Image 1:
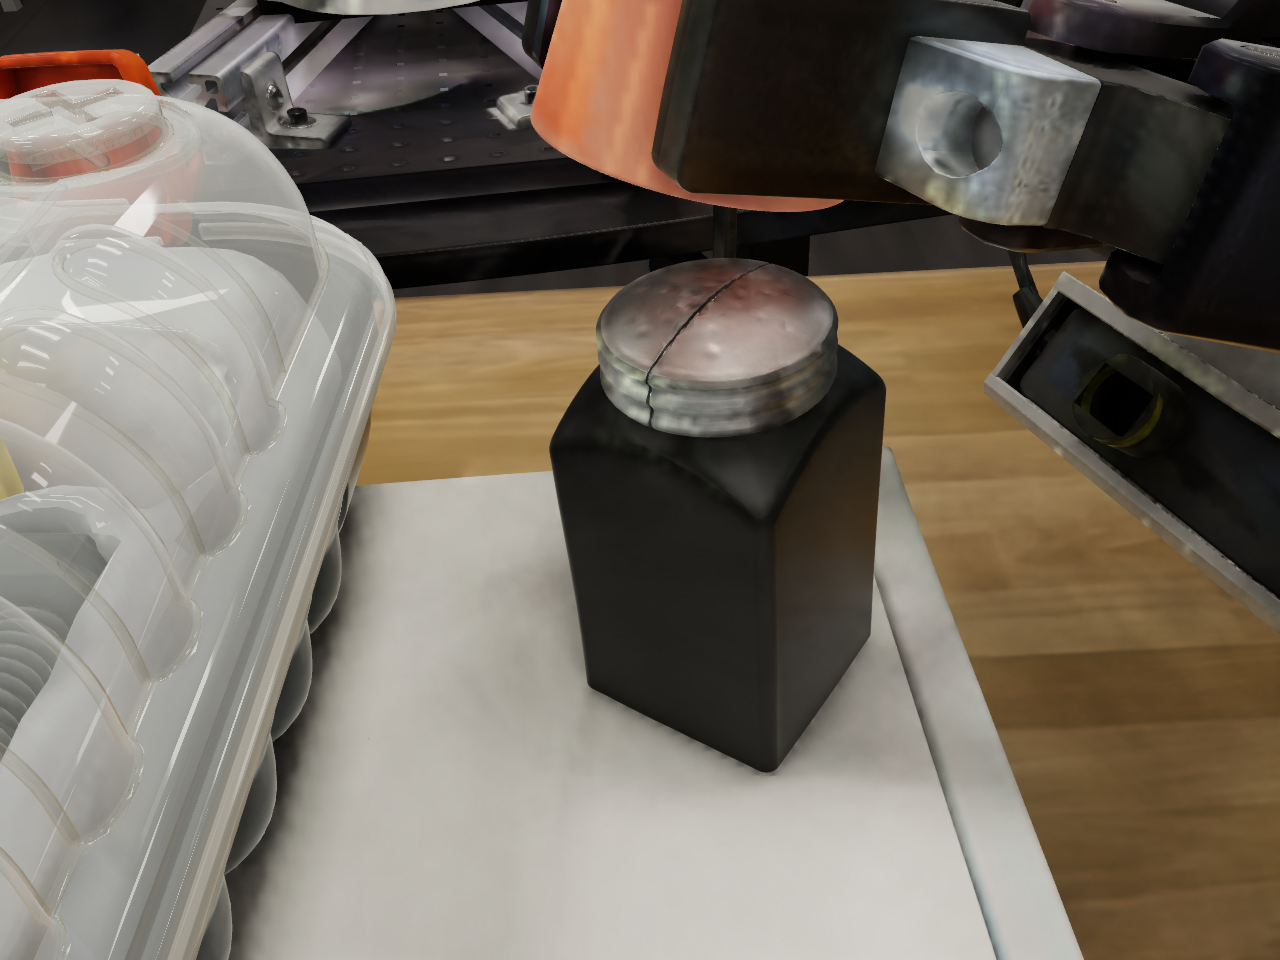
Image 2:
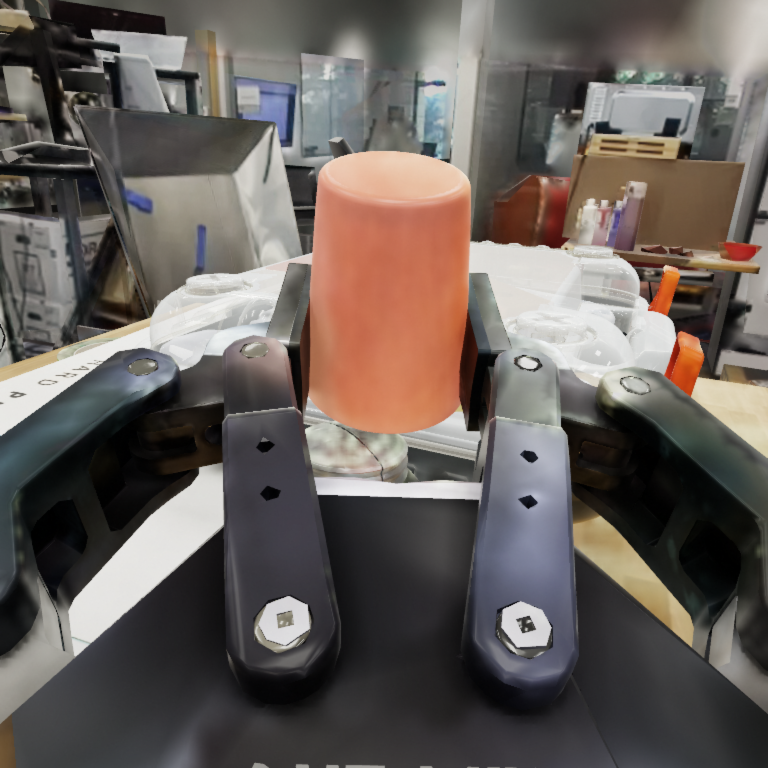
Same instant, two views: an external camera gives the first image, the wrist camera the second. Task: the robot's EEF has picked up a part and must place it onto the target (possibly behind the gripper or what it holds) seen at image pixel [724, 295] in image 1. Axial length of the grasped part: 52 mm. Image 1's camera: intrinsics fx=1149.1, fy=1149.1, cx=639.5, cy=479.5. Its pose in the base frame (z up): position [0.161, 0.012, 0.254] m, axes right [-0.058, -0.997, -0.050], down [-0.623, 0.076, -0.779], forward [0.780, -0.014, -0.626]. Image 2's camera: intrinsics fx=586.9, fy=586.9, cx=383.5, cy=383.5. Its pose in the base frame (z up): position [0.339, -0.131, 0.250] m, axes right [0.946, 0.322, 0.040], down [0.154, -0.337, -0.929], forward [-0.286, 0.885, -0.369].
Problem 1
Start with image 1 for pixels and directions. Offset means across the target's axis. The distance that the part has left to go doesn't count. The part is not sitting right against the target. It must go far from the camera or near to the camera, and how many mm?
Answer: Near to the camera, by 7.6 mm.

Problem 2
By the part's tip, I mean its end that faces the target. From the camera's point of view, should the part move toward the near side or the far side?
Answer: Toward the near side.

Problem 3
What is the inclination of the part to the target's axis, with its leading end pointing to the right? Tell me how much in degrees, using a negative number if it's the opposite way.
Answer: -15

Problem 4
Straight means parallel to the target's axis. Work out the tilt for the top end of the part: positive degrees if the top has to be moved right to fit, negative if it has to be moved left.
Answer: -15°

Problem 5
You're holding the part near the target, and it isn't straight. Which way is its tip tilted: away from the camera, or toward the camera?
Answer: toward

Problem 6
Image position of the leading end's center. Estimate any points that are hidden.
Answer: (691, 153)

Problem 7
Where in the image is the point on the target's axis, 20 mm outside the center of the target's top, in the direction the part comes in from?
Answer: (723, 143)

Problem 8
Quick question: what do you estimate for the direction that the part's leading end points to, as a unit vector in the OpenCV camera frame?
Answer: [-0.22, 0.82, 0.52]

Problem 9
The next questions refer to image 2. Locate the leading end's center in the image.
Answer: (384, 380)

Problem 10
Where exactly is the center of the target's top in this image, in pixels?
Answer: (349, 435)

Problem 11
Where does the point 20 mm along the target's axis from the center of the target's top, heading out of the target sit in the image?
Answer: (351, 363)

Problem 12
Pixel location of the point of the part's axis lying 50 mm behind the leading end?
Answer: (394, 183)

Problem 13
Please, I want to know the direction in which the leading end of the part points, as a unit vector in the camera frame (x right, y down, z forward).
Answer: [-0.04, 0.78, 0.62]

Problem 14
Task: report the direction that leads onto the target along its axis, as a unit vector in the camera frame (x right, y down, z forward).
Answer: [-0.04, 0.93, 0.37]

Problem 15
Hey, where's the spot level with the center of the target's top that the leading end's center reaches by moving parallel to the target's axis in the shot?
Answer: (381, 436)

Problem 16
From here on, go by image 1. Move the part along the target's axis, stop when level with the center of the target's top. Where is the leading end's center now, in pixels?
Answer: (694, 267)

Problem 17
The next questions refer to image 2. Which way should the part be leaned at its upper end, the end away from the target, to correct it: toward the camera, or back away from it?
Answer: Back away from it

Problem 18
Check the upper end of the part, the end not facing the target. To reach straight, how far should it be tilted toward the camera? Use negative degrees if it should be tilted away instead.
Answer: -17°
